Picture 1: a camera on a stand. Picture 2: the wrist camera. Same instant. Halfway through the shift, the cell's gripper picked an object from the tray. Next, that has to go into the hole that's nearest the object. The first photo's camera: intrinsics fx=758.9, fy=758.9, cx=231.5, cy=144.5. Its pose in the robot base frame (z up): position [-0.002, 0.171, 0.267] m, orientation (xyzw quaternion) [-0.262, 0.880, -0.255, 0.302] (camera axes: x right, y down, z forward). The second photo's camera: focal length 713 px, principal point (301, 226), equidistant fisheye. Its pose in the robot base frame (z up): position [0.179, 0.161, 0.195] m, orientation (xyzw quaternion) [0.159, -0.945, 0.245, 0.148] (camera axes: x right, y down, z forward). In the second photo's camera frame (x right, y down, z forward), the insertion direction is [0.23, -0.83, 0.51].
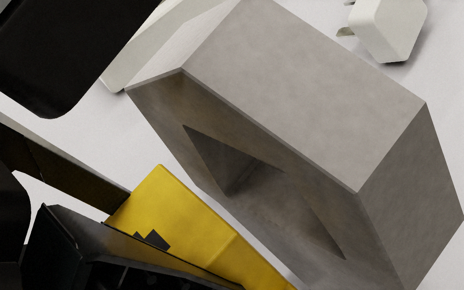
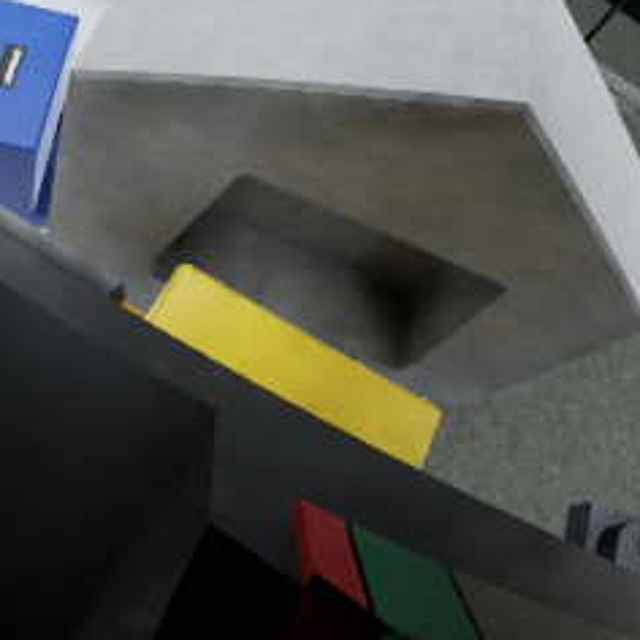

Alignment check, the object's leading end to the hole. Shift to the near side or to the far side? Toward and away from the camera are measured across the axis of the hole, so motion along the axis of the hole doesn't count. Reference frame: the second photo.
near side
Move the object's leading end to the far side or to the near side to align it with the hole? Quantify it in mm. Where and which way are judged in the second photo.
near side, 4.1 mm
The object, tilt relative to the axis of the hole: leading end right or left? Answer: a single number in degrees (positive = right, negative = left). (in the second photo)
+11
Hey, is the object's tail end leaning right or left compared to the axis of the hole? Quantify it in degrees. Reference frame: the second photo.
left, 11 deg
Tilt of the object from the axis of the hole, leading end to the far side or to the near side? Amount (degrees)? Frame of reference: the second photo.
near side, 3 deg
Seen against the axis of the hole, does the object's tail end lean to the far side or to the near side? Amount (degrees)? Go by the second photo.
far side, 3 deg
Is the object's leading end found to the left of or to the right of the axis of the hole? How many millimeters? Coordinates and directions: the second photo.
left, 4.9 mm
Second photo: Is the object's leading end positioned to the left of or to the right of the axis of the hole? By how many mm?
left, 4.9 mm
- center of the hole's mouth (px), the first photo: (257, 189)
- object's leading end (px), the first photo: (229, 227)
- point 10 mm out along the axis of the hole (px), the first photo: (238, 213)
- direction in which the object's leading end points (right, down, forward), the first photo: [0.68, -0.73, 0.10]
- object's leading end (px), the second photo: (273, 362)
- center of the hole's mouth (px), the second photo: (323, 287)
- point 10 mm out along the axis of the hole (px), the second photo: (310, 340)
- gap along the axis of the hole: 13.8 mm
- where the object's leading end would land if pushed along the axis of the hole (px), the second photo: (293, 290)
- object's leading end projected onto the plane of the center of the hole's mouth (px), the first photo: (256, 194)
